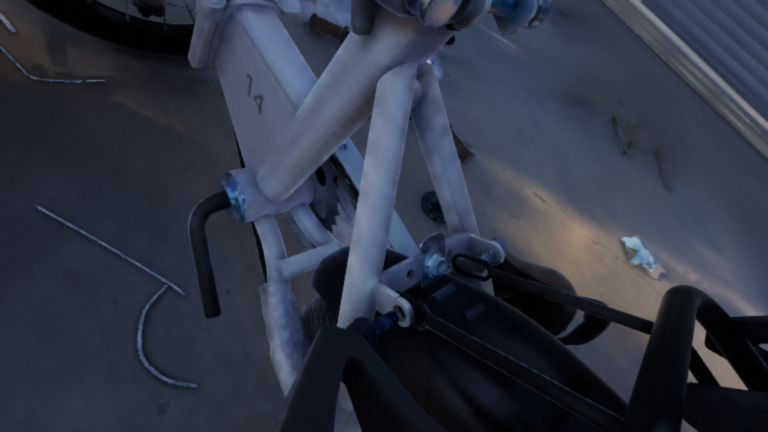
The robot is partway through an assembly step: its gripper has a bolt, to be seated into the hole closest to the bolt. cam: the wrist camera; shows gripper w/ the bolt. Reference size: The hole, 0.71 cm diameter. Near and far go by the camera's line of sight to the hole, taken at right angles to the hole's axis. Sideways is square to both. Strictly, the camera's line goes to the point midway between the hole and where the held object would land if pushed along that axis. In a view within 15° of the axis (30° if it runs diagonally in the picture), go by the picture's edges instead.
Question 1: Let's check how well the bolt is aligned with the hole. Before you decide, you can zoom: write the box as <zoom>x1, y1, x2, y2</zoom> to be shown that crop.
<zoom>330, 250, 430, 350</zoom>
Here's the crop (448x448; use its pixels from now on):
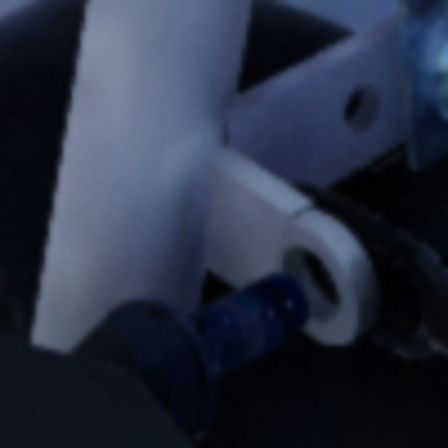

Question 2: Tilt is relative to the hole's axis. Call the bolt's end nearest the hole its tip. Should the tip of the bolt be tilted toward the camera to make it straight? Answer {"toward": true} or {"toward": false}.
{"toward": true}

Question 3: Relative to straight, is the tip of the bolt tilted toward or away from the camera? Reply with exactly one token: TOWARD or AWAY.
AWAY

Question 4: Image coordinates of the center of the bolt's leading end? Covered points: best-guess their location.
(282, 303)

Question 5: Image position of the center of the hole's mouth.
(310, 284)

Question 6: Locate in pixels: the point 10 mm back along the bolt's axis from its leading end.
(213, 340)

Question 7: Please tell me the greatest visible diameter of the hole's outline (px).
82

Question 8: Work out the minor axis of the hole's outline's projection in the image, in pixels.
44

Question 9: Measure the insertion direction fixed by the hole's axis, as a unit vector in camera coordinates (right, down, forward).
[0.73, -0.28, 0.62]

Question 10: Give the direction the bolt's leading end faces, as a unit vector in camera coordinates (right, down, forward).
[0.60, -0.07, 0.80]

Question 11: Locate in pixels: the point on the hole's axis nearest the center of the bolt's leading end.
(283, 302)

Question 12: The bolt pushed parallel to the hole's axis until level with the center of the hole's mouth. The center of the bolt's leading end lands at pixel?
(309, 285)

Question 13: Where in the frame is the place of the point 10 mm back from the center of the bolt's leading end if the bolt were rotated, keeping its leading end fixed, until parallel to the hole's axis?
(198, 359)
